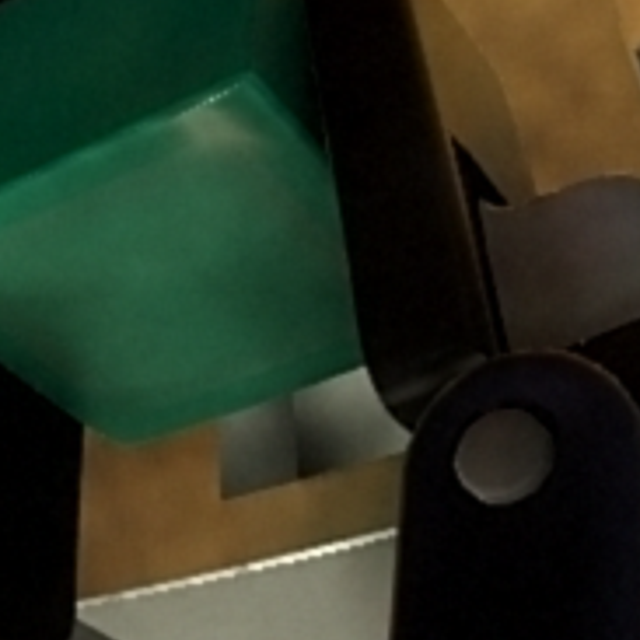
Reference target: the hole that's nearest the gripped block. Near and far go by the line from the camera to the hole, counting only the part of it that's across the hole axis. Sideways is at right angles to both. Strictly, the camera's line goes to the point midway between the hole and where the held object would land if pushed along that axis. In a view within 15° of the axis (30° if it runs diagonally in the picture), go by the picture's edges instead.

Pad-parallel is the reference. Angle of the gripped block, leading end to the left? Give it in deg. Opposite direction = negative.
1
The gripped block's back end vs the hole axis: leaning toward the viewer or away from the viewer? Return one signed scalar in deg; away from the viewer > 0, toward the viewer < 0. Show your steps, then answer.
Leading end at x=296, y=292
30 mm back along its center line: x=95, y=77
If it were straight, that would be at x=127, y=80
The difference has a component of 23.8 px away from the viewer
At about 8.02 px/mm, that's 23.8 / 8.02 = 3.0 mm
Its back end leans asin(3.0 / 30) = 6° that way, so its leading end points toward the viewer
Answer: 6
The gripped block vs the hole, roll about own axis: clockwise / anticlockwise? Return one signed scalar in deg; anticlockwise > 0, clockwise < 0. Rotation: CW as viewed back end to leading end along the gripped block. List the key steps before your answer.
Across its leading end, its midline runs from x=133, y=355 to x=477, y=219
Matched to the hole, that would run from x=133, y=355 to x=477, y=218
So it's rolled about 0°
Answer: 0
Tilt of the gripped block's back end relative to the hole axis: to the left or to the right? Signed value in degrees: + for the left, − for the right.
3
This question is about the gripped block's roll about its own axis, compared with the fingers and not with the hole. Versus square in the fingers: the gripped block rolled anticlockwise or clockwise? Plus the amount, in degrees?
Clockwise, 1°
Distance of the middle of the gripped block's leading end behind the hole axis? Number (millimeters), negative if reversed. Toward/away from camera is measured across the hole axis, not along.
-2.4
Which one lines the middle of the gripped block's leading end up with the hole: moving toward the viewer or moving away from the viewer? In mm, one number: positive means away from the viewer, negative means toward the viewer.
2.4
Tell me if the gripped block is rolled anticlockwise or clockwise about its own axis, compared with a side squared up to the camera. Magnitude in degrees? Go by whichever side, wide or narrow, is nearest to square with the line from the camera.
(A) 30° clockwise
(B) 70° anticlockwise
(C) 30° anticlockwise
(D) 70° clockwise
A
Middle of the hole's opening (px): x=379, y=346
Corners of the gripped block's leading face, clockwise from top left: x=138, y=262, x=458, y=126, x=497, y=328, x=128, y=459
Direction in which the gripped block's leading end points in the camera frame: [0.50, 0.66, 0.56]
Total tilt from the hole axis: 7°
